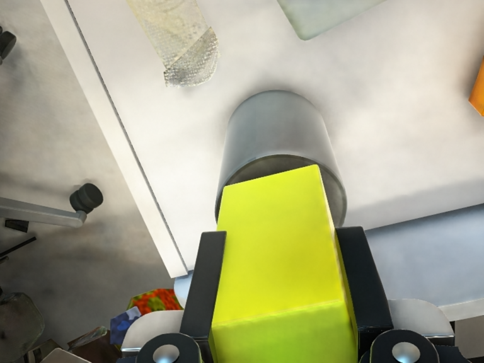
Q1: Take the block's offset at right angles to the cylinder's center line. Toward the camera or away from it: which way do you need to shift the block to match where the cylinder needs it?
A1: Away

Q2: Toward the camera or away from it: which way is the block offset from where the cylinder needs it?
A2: Toward

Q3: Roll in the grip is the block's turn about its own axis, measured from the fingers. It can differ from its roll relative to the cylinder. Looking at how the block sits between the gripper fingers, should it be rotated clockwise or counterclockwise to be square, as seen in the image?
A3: Clockwise

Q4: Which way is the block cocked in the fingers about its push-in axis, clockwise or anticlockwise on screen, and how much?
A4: anticlockwise, 11°
